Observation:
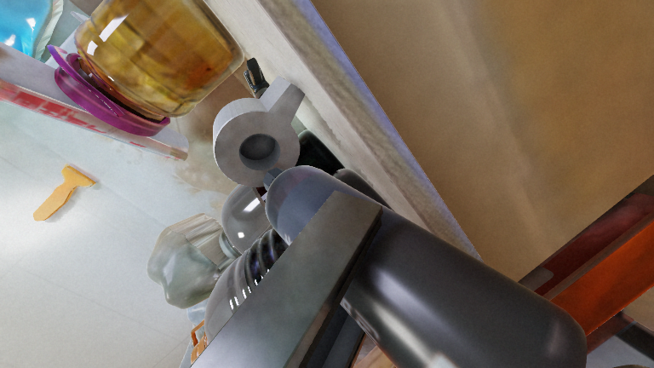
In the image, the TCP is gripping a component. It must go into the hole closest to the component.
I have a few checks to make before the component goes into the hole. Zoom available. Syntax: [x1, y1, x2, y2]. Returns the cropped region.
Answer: [190, 80, 340, 230]
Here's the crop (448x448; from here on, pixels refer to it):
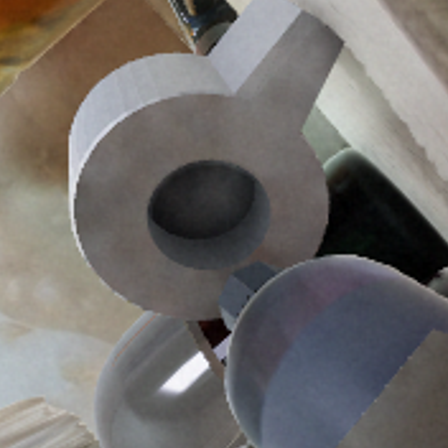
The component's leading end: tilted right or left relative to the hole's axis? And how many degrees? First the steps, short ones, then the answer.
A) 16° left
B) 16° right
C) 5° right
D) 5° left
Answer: Leading end at (255, 297)
30 mm back along its center line: (318, 349)
If it were straight, that would be at (286, 366)
The difference has a component of 37.1 px right
At about 4.46 px/mm, that's 37.1 / 4.46 = 8.3 mm
Its back end leans asin(8.3 / 30) = 16° that way, so its leading end points left
Answer: A
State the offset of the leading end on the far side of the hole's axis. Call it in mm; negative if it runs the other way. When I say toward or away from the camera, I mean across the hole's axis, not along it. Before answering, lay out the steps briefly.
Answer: Leading end at (255, 297), hole at (211, 217)
Gap along the axis ≈ 19.3 mm
Pushed straight in, it lands at (239, 262)
Its miss has a component of 51.5 px away from the camera
Scale that way ≈ 3.25 px/mm
Offset = 51.5 / 3.25 = 15.8 mm
Answer: +15.8
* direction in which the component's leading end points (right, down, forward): [-0.65, -0.41, 0.64]
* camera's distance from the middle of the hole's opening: 17.6 cm
